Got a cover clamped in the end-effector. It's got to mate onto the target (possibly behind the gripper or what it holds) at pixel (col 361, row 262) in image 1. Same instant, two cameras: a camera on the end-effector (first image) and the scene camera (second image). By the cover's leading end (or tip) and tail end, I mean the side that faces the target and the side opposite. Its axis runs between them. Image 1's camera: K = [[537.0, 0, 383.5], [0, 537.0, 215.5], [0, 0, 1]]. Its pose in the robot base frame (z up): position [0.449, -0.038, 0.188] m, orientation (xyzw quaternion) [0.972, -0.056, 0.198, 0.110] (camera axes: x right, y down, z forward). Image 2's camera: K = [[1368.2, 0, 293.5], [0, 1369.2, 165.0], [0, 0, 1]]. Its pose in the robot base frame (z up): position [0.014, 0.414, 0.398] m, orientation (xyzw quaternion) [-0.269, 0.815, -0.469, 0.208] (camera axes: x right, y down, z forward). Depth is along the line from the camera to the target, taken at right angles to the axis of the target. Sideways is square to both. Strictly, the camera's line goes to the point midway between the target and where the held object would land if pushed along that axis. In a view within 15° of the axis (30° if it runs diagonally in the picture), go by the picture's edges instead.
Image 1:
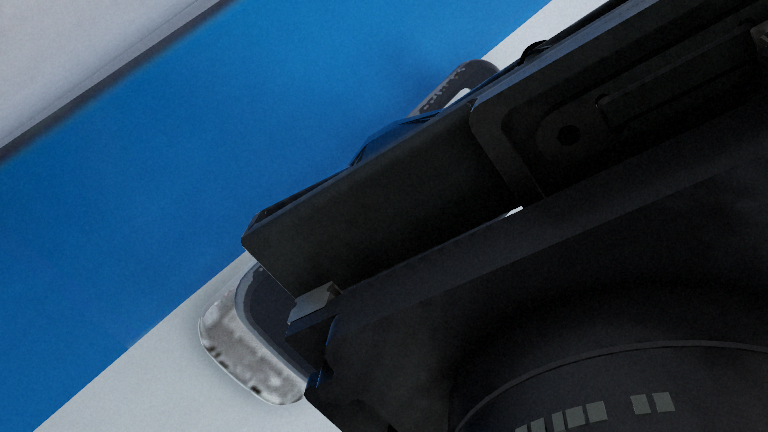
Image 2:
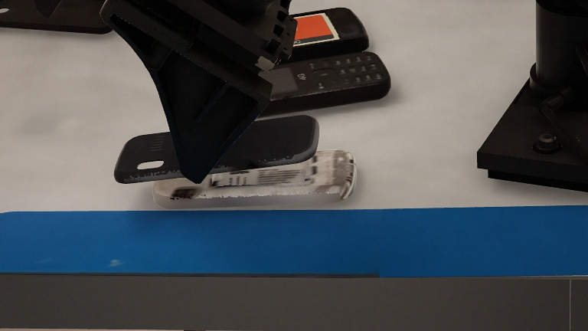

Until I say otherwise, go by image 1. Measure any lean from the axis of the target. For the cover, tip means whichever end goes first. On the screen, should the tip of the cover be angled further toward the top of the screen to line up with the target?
Yes
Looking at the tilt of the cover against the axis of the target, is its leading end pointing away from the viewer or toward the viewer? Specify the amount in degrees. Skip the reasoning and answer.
1.6° toward
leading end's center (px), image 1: [406, 220]
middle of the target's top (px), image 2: [254, 170]
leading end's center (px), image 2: [217, 152]
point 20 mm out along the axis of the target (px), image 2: [250, 141]
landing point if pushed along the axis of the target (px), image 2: [221, 178]
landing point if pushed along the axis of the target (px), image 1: [385, 211]
